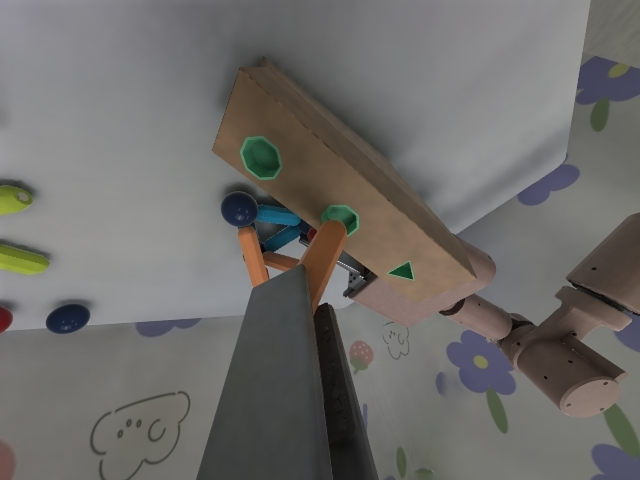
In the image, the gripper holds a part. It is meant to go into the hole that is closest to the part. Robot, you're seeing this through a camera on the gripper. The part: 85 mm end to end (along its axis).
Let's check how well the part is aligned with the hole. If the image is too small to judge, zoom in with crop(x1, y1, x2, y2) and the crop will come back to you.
crop(290, 190, 390, 290)
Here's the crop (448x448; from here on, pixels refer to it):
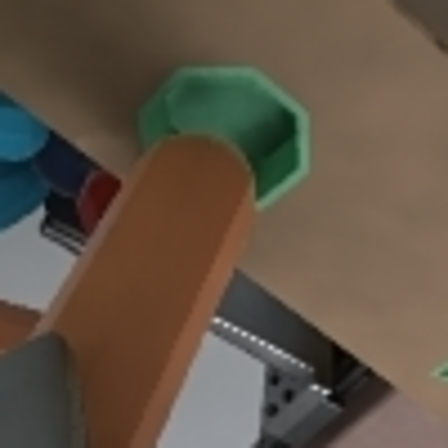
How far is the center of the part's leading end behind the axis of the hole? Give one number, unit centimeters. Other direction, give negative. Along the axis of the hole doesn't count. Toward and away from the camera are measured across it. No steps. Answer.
0.22
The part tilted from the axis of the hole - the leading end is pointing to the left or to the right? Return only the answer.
Right
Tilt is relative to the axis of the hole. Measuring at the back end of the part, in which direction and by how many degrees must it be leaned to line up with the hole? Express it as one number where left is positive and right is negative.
-8°
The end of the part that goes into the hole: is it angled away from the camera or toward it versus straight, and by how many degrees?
Toward the camera, 5°
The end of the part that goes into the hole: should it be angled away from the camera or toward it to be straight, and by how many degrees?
Away from the camera, 5°
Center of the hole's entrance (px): (223, 141)
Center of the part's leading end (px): (210, 162)
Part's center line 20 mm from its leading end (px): (162, 254)
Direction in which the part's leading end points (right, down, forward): [0.36, -0.64, 0.68]
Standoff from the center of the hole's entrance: 0.27 cm
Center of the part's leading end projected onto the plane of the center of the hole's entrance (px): (213, 151)
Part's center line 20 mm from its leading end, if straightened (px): (184, 251)
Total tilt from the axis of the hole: 9°
